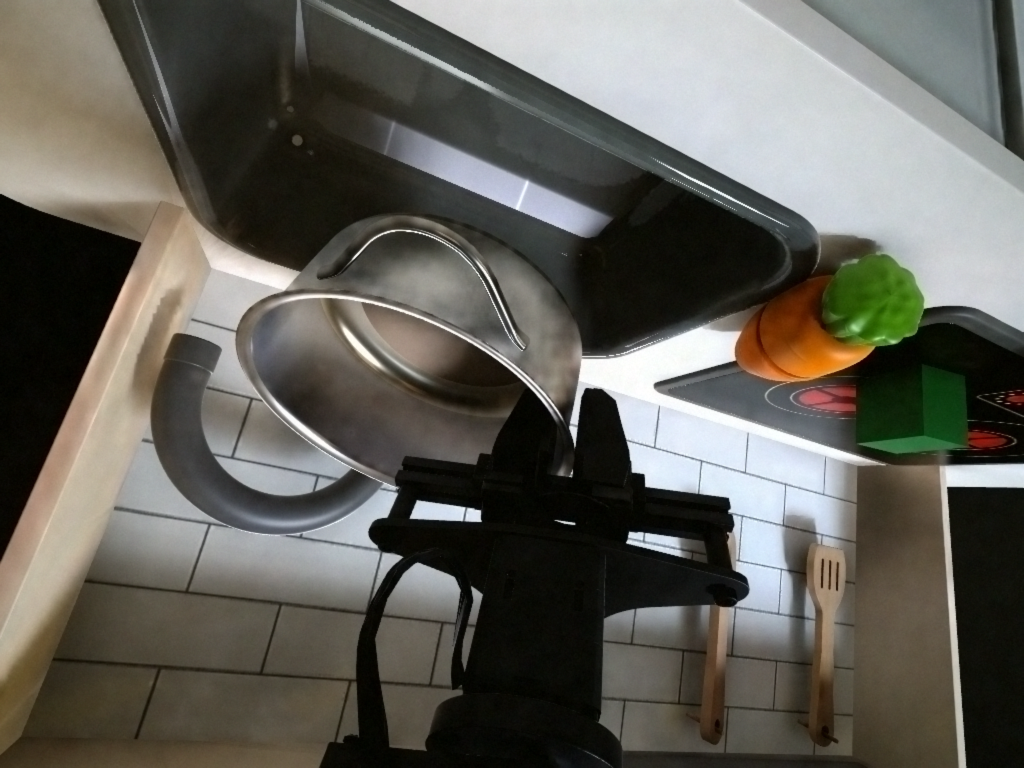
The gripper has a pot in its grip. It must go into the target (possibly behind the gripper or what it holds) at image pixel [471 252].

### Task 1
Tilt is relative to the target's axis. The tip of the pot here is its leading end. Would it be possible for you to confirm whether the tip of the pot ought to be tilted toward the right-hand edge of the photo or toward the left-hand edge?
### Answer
It ought to be tilted toward the left-hand edge.

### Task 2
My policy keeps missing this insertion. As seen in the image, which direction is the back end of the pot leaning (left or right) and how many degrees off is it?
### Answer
Left, 10 degrees

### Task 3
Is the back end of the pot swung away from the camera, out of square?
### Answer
No

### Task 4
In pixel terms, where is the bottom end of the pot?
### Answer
(453, 322)

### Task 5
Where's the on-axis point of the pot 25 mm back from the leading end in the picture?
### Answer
(431, 367)

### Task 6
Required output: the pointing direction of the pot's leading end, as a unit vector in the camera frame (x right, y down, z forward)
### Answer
[0.27, -0.77, 0.58]

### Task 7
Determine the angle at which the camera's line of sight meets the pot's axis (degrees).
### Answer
50°

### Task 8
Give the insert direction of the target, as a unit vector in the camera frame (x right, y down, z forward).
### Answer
[0.18, -0.95, 0.26]

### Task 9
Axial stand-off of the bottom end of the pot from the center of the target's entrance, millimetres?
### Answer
33 mm

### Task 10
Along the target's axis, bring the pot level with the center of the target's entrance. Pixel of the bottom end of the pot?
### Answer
(469, 251)

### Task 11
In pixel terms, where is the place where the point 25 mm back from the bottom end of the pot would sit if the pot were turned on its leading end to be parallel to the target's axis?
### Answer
(440, 379)

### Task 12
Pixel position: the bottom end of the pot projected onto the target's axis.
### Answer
(455, 323)
